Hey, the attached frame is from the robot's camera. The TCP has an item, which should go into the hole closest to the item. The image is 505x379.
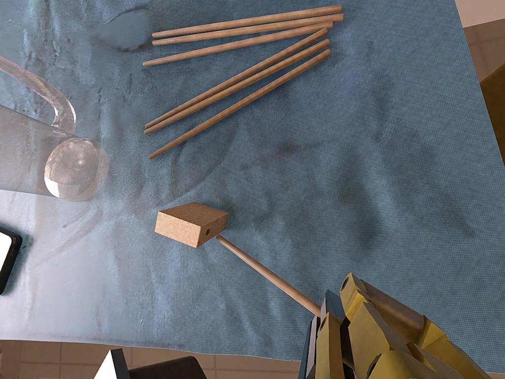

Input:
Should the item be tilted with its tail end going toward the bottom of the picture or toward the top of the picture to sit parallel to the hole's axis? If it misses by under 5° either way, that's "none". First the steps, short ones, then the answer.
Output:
Leading end at [217, 236]
50 mm back along its center line: [261, 269]
If it were straight, that would be at [270, 255]
The difference has a component of 15.0 px toward the bottom of the picture
At about 1.27 px/mm, that's 15.0 / 1.27 = 11.8 mm
Its tail end leans asin(11.8 / 50) = 14° that way, so its leading end points toward the top of the picture
Answer: up
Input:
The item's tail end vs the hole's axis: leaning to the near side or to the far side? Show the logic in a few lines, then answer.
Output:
If it were straight, the item would be seen about 71° from end-on
It's seen about 61° from end-on
Its tail end leans 71 - 61 = 10° to the near side, so its leading end points to the far side
Answer: near side
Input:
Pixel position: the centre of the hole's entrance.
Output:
[207, 232]
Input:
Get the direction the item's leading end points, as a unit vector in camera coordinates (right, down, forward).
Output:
[-0.78, -0.42, 0.47]
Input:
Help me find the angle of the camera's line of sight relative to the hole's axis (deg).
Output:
68
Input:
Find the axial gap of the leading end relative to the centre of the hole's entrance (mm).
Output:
6.7
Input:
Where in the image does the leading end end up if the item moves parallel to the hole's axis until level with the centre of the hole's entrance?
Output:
[210, 234]
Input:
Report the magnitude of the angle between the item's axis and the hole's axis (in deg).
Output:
17
